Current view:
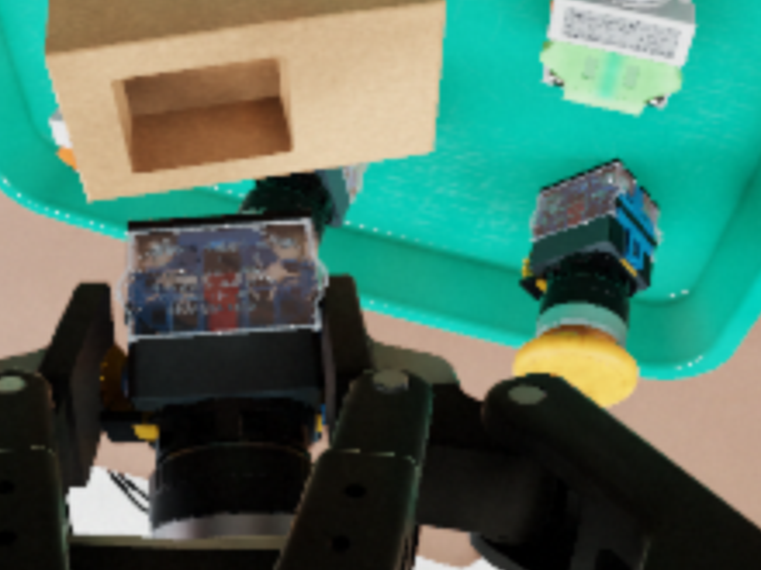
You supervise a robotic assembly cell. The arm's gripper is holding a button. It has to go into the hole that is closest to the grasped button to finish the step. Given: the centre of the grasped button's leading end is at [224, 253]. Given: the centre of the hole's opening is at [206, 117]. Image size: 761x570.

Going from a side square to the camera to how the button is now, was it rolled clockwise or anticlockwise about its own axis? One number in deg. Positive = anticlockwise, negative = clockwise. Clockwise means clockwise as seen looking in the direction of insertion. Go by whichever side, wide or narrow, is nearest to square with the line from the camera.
3
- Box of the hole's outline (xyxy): [109, 55, 293, 174]

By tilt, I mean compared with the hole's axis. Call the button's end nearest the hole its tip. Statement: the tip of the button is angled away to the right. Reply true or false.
true
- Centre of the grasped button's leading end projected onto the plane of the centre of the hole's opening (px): [206, 122]
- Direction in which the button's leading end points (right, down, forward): [-0.06, -0.77, 0.64]

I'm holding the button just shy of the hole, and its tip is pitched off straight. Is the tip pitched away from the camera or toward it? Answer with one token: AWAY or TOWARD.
TOWARD

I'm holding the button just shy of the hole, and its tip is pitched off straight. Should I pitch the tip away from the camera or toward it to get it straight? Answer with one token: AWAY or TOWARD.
AWAY
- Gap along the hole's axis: 38.1 mm
